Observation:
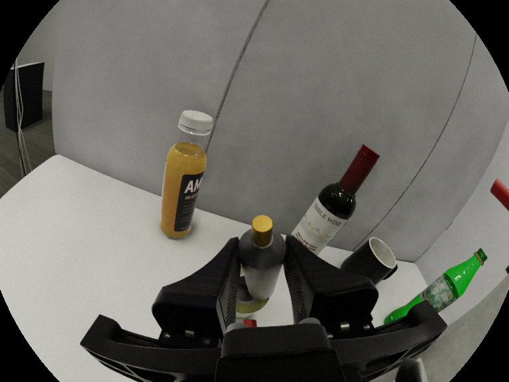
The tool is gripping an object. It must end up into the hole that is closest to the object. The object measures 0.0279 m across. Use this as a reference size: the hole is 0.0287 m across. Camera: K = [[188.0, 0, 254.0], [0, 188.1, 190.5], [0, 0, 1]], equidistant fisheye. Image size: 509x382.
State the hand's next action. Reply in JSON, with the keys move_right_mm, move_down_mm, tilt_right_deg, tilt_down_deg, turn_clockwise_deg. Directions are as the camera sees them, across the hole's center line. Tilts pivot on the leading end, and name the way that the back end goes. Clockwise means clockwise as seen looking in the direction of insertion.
{"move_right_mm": -15.5, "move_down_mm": 1.1, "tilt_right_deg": 12, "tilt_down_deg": 0, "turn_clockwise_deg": 0}
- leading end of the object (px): [261, 286]
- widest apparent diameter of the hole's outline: 27 px
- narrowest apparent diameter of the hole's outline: 25 px
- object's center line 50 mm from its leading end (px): [261, 272]
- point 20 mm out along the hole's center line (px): [248, 283]
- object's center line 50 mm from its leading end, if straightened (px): [274, 272]
